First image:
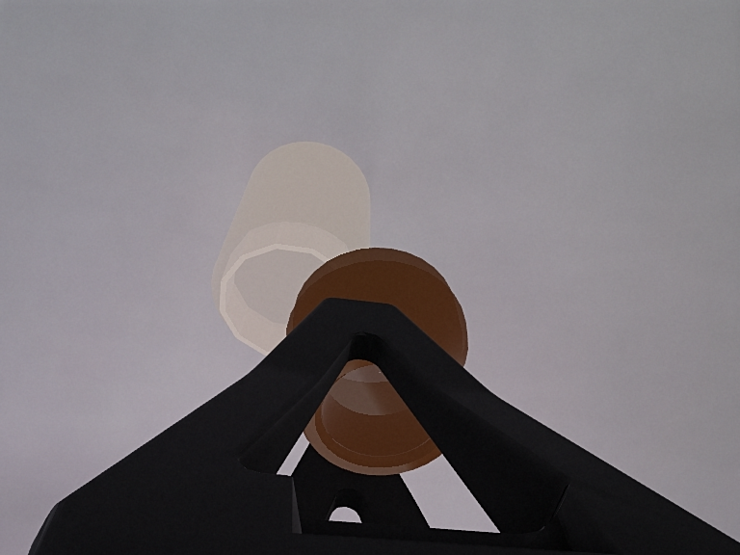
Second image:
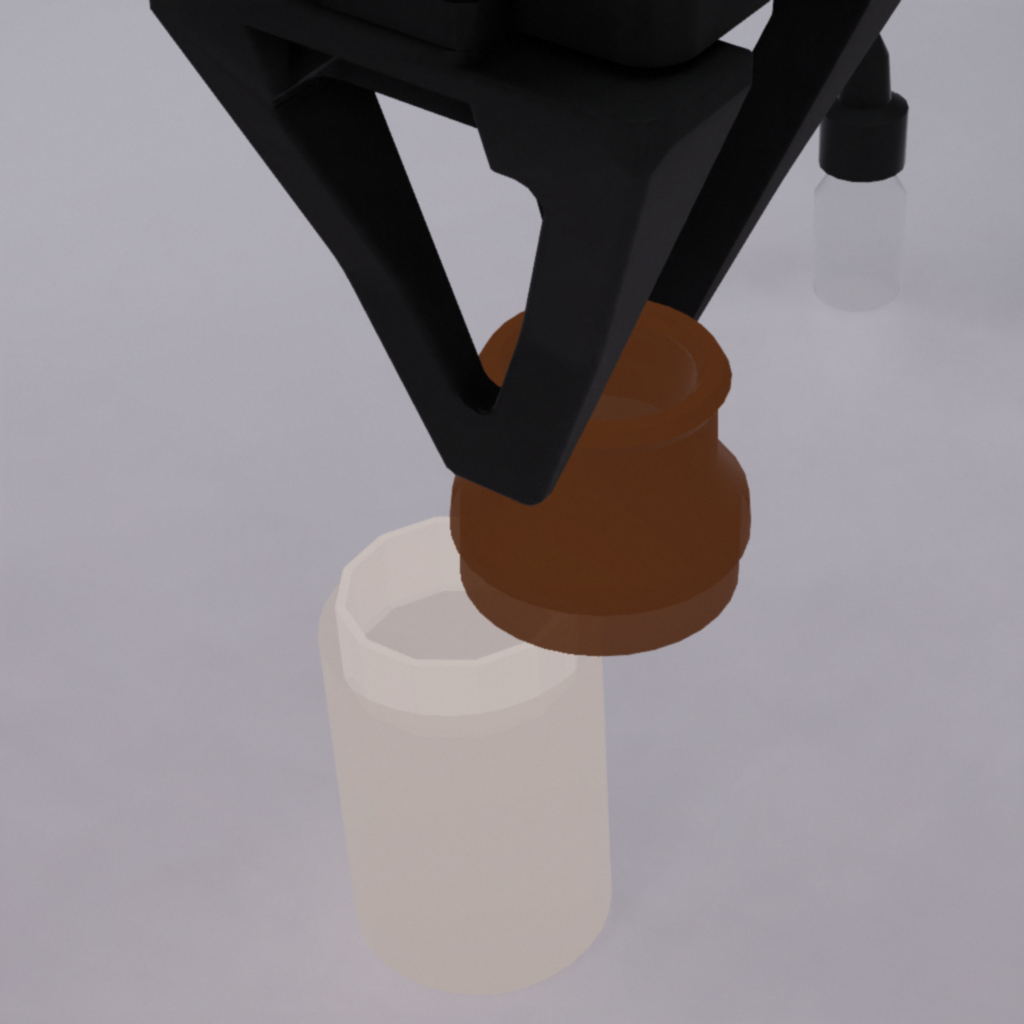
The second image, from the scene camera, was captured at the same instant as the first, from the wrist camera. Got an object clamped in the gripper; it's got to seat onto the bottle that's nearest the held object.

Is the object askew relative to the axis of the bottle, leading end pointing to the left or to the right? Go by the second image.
Left
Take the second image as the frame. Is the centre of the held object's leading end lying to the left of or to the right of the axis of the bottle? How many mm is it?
Right, 20.3 mm
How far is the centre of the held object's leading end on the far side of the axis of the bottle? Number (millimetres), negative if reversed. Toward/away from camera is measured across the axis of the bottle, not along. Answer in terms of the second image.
-8.0
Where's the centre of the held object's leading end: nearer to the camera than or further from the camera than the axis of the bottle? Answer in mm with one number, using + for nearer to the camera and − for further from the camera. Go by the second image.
8.0
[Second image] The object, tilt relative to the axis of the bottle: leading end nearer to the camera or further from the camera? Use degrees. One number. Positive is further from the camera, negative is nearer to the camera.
1
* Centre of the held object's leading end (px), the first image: (374, 319)
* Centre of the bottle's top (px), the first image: (288, 305)
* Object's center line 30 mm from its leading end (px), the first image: (382, 404)
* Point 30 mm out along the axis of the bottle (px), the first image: (273, 383)
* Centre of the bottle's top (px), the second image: (456, 588)
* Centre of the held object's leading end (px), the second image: (599, 563)
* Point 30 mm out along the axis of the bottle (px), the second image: (440, 417)
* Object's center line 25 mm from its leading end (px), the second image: (602, 416)
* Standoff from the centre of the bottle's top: 9.3 mm
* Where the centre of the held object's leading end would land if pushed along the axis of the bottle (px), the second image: (601, 615)
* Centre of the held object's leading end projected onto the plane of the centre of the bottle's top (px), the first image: (374, 297)
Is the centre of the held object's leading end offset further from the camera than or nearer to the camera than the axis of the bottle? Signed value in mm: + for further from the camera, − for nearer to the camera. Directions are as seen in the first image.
-4.5
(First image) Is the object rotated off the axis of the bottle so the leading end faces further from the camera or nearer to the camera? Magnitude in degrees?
Further, 1°
